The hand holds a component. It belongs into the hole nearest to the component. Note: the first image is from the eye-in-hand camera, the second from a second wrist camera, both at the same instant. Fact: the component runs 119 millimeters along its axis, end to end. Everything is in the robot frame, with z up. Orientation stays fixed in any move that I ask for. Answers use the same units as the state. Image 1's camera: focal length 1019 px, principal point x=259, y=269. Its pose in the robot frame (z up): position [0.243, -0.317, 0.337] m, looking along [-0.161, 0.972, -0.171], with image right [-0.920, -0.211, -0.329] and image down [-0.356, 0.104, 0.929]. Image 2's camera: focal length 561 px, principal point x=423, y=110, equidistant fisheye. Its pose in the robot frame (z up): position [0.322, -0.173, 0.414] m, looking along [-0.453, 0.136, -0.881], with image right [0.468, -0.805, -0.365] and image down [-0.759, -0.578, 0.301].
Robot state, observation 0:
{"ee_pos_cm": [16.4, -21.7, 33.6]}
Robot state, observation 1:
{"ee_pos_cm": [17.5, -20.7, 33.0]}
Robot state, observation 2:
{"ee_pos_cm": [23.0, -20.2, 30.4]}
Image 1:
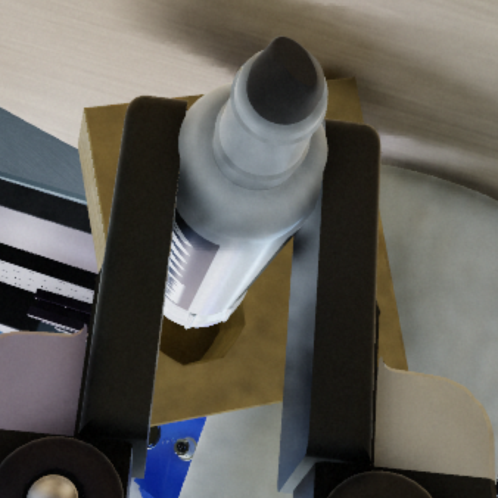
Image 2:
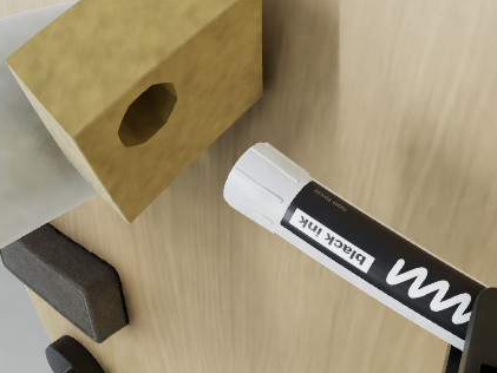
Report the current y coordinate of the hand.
-20.2 cm

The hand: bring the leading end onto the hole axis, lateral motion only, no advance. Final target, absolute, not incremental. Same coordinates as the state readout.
[22.4, -20.2, 30.7]

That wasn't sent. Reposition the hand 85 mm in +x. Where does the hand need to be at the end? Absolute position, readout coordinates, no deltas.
[31.5, -20.2, 30.4]
